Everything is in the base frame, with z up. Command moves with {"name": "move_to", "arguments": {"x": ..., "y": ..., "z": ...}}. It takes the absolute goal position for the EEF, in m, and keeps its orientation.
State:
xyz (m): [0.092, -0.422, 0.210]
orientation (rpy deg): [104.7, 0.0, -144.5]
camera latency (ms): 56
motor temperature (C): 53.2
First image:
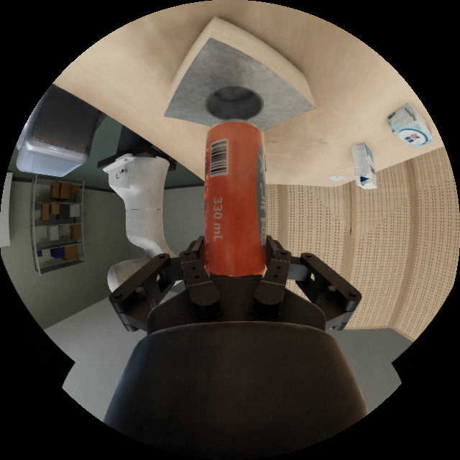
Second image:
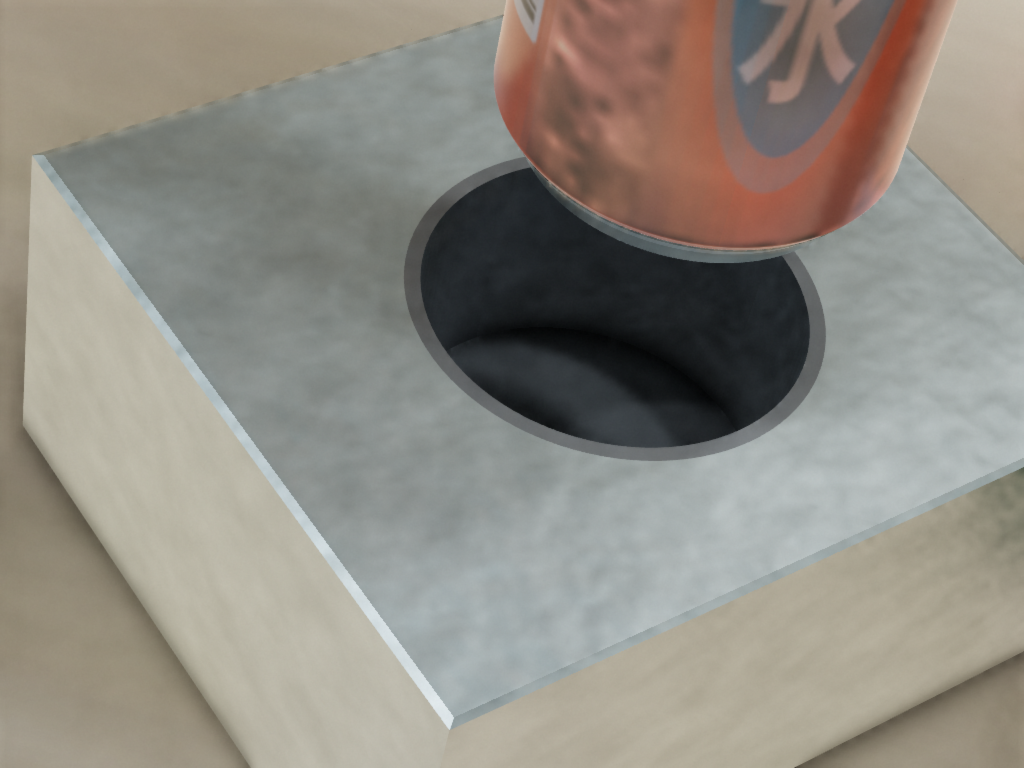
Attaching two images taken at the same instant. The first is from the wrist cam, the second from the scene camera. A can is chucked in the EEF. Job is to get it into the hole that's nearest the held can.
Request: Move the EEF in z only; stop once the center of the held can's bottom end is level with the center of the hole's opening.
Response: {"name": "move_to", "arguments": {"x": 0.092, "y": -0.422, "z": 0.177}}

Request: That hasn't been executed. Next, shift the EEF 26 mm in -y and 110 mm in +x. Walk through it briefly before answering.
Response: Now at [0.092, -0.422, 0.210]
Move by [0.110, -0.026, 0.000]
x: 0.092 + 0.110 = 0.202
y: -0.422 - 0.026 = -0.448
z: 0.210 + 0.000 = 0.210
So: {"name": "move_to", "arguments": {"x": 0.202, "y": -0.448, "z": 0.210}}
